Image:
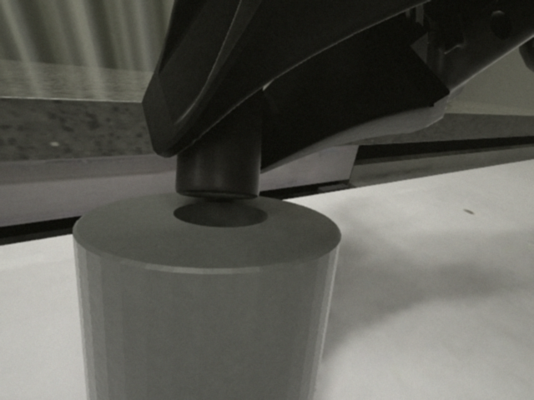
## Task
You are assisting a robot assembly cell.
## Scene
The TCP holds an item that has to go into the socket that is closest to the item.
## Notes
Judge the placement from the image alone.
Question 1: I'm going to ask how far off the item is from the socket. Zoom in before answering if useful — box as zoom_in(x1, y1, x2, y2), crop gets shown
zoom_in(120, 90, 290, 260)
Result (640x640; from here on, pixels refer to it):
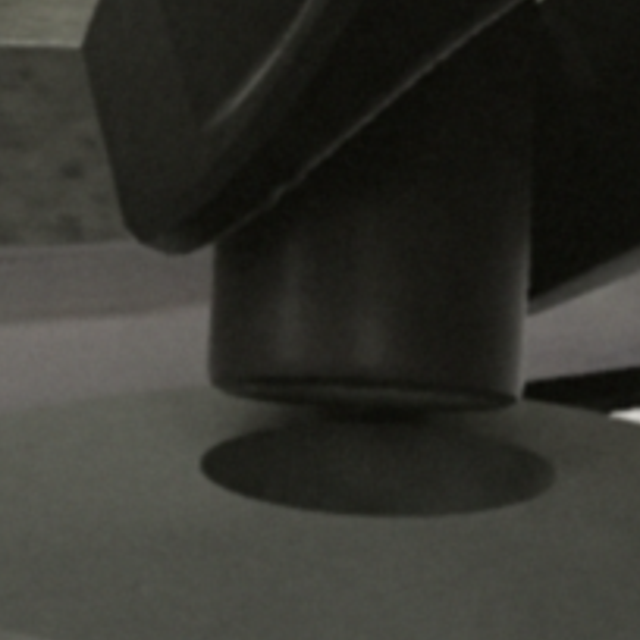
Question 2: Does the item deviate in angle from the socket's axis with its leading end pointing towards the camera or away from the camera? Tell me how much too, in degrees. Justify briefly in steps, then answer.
If it were straight, the item would be seen about 79° from end-on
It's seen about 94° from end-on
Its back end leans 94 - 79 = 15° away from the camera, so its leading end points towards the camera
Final answer: towards, 15°
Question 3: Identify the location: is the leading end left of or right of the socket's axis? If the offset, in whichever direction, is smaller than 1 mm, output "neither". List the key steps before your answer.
Leading end at (369, 401), socket at (385, 461)
Gap along the axis ≈ 3.4 mm
Pushed straight in, it lands at (368, 437)
Its miss has a component of 18.4 px left
Scale that way ≈ 11.68 px/mm
Offset = 18.4 / 11.68 = 1.6 mm
Final answer: left
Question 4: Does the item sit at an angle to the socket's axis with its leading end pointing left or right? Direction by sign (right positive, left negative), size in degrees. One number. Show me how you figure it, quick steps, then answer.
Leading end at (369, 401)
20 mm back along its center line: (381, 186)
If it were straight, that would be at (380, 174)
The difference has a component of 0.8 px right
At about 11.45 px/mm, that's 0.8 / 11.45 = 0.1 mm
Its back end leans asin(0.1 / 20) = 0° that way
Final answer: 0
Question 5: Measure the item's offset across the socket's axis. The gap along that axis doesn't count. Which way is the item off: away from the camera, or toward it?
away
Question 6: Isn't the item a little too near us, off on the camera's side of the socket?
No
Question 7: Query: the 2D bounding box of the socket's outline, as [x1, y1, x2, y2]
[200, 422, 555, 517]
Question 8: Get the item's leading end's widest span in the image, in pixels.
314 px
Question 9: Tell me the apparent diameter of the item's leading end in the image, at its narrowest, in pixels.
24 px
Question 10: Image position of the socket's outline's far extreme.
(385, 423)
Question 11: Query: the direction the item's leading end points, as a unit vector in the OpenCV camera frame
[-0.04, 1.00, -0.07]
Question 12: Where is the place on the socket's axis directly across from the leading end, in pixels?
(387, 421)
